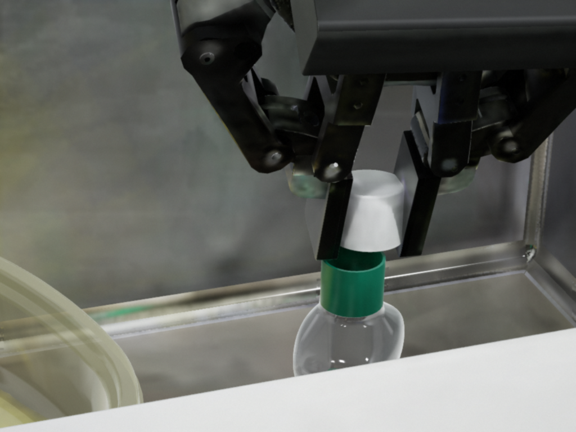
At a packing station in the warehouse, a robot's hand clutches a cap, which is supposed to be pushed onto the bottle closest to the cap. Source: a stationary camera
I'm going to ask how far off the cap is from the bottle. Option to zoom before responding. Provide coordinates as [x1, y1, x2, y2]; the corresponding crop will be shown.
[280, 190, 440, 350]
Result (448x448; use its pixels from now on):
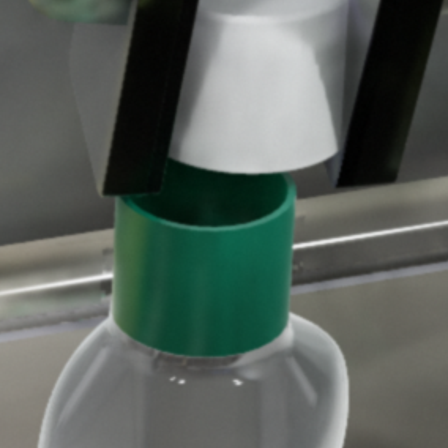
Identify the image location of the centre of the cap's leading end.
[244, 132]
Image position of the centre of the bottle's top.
[206, 186]
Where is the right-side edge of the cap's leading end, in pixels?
[347, 136]
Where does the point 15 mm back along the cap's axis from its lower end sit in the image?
[249, 9]
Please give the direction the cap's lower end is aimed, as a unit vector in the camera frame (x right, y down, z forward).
[-0.02, 0.92, 0.40]
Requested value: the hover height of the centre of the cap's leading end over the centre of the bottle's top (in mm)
4.4 mm
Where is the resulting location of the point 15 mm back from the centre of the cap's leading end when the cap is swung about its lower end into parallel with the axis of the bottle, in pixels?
[251, 13]
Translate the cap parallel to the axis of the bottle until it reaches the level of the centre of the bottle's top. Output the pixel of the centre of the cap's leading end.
[243, 166]
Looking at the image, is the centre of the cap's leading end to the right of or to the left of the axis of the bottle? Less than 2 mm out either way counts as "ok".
Right
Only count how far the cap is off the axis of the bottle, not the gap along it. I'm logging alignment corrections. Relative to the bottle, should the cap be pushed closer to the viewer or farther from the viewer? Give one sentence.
It should be pushed closer to the viewer.
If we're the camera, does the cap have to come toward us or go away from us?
toward us
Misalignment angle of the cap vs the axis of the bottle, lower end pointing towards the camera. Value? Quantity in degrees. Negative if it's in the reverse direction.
4
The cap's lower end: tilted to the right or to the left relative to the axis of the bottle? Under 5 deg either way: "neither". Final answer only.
neither
